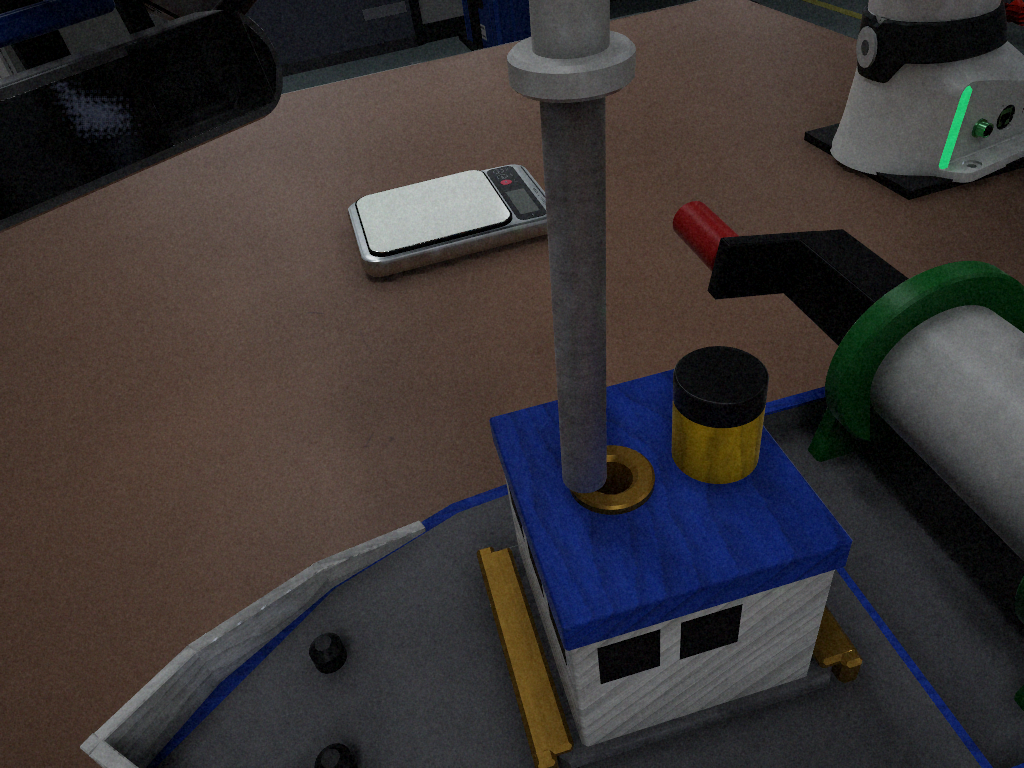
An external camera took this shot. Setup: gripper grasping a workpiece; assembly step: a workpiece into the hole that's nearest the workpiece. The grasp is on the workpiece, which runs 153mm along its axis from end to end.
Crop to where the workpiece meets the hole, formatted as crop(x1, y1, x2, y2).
crop(470, 360, 690, 580)
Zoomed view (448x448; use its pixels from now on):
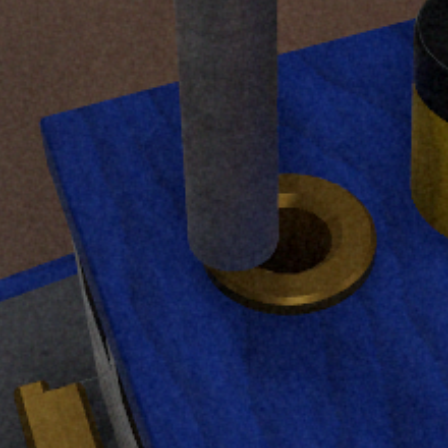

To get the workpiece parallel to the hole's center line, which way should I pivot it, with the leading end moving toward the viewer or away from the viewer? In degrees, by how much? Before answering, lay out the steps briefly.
If it were straight, the workpiece would be seen about 42° from end-on
It's seen about 41° from end-on
Its top leans 42 - 41 = 1° toward the viewer, so its leading end points away from the viewer
=> 1° toward

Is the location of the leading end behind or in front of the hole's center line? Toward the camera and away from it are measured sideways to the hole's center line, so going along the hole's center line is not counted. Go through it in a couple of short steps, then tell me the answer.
Leading end at [233, 250], hole at [287, 232]
Gap along the axis ≈ 7.0 mm
Pushed straight in, it lands at [238, 300]
Its miss has a component of 65.2 px toward the viewer
Scale that way ≈ 8.04 px/mm
Offset = 65.2 / 8.04 = 8.1 mm
=> In front

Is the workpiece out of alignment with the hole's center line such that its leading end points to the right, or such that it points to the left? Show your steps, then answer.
Leading end at [233, 250]
20 mm back along its center line: [228, 86]
If it were straight, that would be at [218, 85]
The difference has a component of 9.5 px to the right
At about 12.34 px/mm, that's 9.5 / 12.34 = 0.8 mm
Its top leans asin(0.8 / 20) = 2° that way, so its leading end points to the left
=> Left
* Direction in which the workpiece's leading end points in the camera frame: [0.09, 0.76, 0.65]
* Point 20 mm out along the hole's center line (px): [278, 79]
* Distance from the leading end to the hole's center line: 9.6 mm
